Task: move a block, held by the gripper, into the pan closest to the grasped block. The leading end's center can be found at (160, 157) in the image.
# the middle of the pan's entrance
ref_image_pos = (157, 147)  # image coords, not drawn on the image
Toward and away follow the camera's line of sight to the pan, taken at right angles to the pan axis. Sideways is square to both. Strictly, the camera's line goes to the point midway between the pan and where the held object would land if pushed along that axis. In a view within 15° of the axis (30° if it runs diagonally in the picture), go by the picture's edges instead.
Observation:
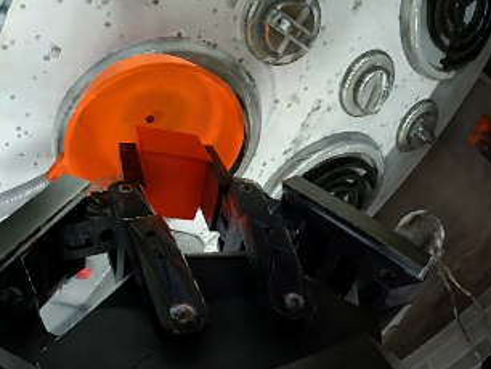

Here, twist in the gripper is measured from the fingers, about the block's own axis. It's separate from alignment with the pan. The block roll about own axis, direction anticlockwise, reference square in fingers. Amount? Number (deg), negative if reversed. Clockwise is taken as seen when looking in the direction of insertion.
-8

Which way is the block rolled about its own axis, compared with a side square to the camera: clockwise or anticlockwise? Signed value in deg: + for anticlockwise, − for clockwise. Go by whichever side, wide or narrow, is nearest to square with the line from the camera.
-30

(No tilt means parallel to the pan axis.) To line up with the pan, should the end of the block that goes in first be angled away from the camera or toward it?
toward

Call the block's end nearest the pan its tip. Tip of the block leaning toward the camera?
No
